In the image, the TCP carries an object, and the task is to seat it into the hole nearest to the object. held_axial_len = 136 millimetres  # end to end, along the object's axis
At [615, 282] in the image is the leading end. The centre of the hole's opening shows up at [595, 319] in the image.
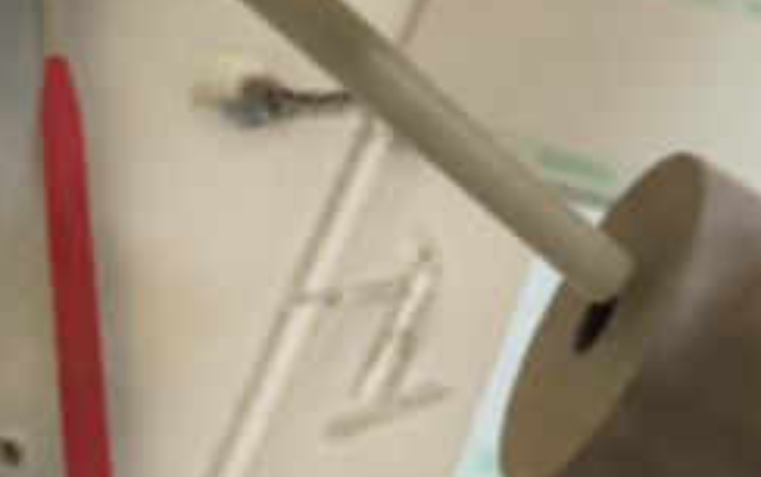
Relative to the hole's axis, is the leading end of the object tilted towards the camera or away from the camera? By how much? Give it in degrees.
1° away

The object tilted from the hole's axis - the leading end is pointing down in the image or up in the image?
down

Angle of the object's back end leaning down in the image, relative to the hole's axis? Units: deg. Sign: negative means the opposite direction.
-11

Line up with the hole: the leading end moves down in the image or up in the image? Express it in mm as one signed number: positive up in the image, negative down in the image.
-3.8

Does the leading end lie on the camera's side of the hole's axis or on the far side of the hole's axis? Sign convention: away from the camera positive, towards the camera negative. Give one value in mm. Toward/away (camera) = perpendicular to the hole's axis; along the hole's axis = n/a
-7.2
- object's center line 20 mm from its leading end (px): [442, 130]
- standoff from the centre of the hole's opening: 2.1 mm
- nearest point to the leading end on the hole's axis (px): [576, 308]
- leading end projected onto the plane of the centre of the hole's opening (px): [635, 294]
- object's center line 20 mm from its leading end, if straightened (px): [415, 169]
